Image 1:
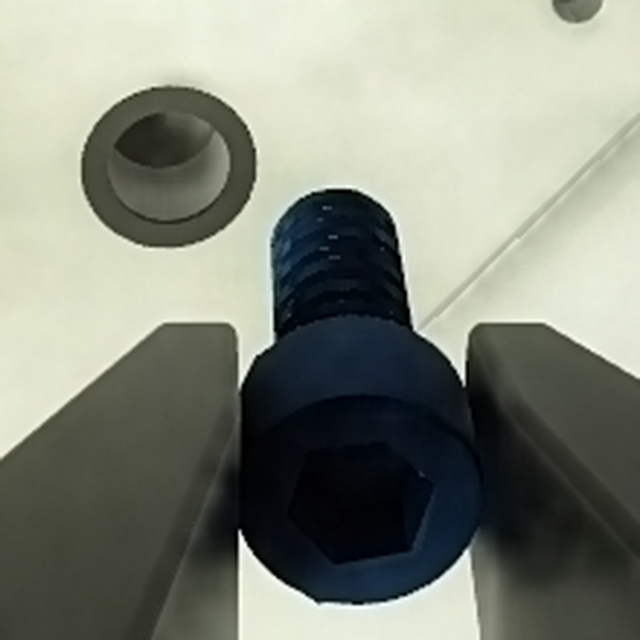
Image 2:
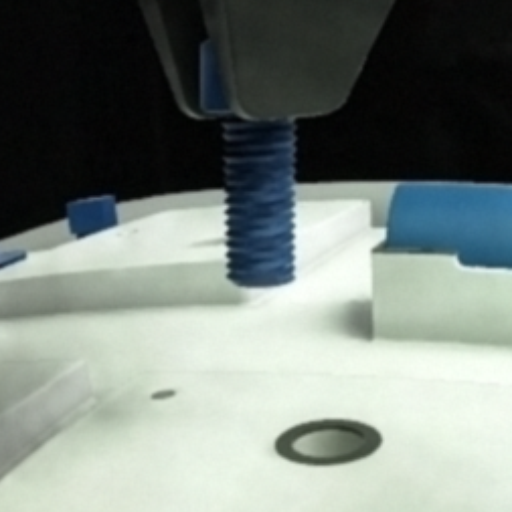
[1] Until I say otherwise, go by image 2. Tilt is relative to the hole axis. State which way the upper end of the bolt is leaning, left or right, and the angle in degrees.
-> Right, 3 degrees

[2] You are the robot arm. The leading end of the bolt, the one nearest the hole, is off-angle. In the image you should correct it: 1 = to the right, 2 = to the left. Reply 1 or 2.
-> 1

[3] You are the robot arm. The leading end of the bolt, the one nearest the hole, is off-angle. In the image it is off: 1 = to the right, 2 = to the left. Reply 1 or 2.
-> 2

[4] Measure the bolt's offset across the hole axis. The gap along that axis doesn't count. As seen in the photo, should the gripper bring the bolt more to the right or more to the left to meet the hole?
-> It should bring it more to the right.

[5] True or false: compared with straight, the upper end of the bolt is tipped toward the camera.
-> True

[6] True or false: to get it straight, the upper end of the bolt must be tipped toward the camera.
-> False

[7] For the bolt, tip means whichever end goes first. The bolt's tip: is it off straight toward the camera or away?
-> Away, by 5°.

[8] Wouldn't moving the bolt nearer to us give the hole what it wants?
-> Yes

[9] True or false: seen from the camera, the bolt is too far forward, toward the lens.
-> False
